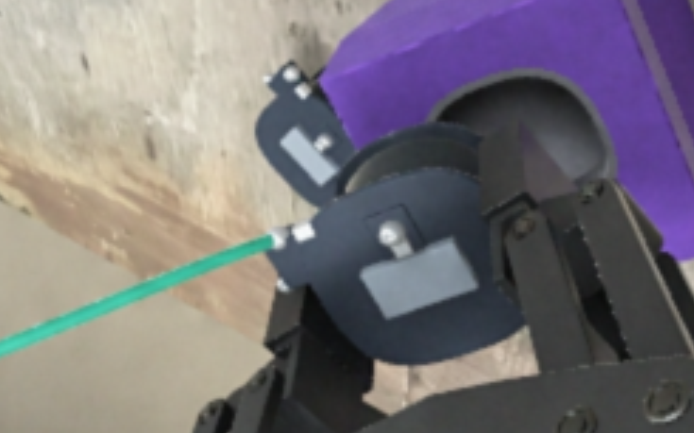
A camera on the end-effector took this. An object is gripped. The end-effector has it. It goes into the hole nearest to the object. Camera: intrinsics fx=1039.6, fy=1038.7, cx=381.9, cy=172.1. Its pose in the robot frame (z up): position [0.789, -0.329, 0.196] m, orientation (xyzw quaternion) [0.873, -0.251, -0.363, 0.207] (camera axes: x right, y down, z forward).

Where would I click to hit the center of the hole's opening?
(518, 156)
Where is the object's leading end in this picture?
(430, 204)
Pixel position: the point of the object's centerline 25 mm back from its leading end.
(417, 288)
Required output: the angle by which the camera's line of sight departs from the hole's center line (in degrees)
30
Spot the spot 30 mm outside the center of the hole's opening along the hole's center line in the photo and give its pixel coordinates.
(503, 243)
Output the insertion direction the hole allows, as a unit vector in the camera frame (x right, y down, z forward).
[0.19, -0.50, 0.84]
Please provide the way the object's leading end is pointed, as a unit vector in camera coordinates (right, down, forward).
[0.12, -0.49, 0.86]
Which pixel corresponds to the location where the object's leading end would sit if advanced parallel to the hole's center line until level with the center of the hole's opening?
(447, 144)
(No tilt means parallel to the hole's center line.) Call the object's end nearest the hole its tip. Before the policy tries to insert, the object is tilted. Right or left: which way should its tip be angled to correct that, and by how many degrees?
Right, 4 degrees
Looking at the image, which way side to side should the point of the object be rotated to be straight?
Right
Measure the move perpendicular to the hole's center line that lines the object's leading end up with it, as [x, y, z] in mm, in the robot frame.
[8.7, -9.5, -4.7]
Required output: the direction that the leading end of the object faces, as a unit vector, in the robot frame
[-0.42, 0.17, -0.89]
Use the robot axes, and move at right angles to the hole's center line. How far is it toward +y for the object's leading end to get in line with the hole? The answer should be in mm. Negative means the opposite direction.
-9.5
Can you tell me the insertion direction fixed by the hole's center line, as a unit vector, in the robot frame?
[-0.36, 0.13, -0.92]
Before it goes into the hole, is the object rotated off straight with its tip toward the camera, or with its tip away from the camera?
It's rotated with its tip away from the camera.
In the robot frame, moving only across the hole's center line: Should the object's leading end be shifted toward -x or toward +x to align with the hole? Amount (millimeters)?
8.7 mm +x
